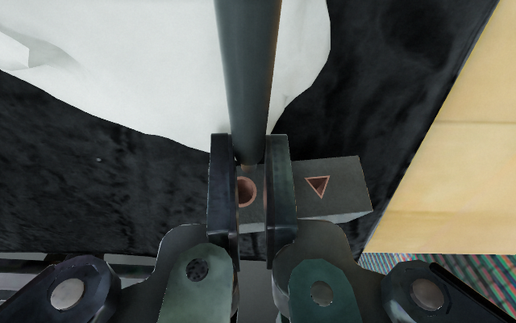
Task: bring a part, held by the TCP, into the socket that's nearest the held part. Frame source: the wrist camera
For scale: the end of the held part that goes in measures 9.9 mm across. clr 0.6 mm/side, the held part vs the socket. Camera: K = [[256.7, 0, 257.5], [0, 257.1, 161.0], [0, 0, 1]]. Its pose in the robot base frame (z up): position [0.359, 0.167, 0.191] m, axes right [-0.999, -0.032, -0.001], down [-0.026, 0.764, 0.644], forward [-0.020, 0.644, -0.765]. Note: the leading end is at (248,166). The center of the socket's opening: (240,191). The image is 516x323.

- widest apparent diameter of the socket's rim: 26 px
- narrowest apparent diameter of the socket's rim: 25 px
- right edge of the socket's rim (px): (253,190)
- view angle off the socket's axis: 15°
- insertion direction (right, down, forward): [-0.03, 0.36, 0.93]
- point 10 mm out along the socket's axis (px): (240,185)
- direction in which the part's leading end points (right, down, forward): [-0.03, 0.38, 0.92]

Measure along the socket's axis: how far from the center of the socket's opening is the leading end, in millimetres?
Hard to tell from nearly end-on: roughly 12 to 25 mm. A look from the side would help.
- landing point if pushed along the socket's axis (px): (249,180)

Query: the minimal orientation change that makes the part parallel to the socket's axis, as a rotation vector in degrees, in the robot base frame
[-1, 0, 0]

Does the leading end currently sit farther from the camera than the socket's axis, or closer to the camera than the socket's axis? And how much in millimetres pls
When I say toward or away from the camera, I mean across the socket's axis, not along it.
farther, 4.8 mm

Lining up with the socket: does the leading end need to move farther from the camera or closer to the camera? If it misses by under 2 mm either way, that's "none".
closer

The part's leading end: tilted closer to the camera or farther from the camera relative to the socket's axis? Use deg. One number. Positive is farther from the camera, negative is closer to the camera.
-1

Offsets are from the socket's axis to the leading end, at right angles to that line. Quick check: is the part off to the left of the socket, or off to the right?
It's off to the right.

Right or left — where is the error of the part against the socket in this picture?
Right

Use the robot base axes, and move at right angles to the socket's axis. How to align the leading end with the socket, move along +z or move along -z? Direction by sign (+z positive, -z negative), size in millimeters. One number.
4.5
